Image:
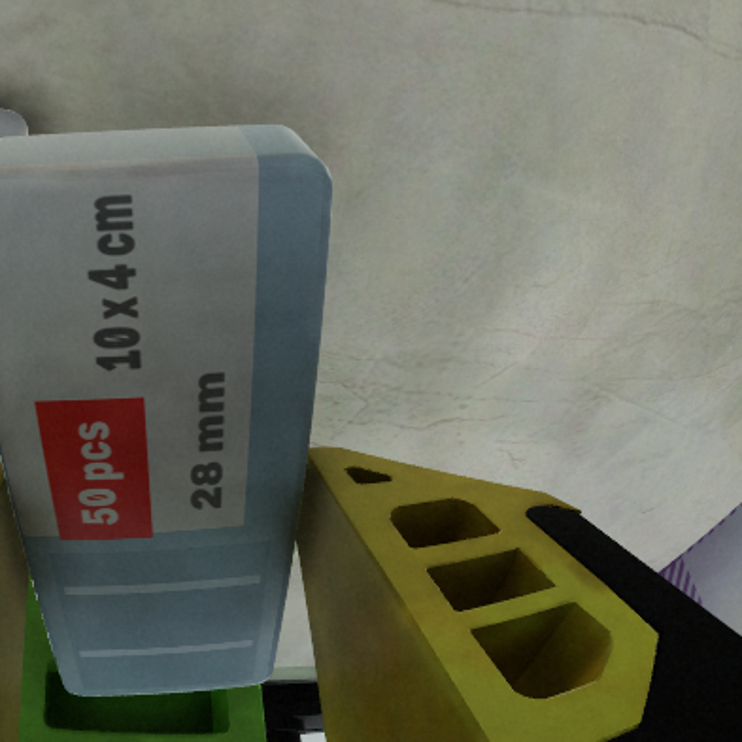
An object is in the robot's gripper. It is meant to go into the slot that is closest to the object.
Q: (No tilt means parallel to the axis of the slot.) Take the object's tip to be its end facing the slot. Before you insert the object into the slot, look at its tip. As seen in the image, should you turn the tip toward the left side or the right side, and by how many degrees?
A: The left side, 15 degrees

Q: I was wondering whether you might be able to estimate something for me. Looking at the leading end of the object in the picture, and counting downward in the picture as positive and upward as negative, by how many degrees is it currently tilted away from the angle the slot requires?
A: +13°

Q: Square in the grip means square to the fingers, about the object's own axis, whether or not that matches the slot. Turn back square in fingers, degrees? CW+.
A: +2°

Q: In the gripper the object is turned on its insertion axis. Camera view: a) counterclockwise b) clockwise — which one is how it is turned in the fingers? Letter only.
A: a

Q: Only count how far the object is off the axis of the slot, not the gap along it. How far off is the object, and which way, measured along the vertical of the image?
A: 1.3 mm toward the top

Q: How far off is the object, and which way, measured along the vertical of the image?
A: 1.3 mm toward the top

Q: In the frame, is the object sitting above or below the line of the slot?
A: Above
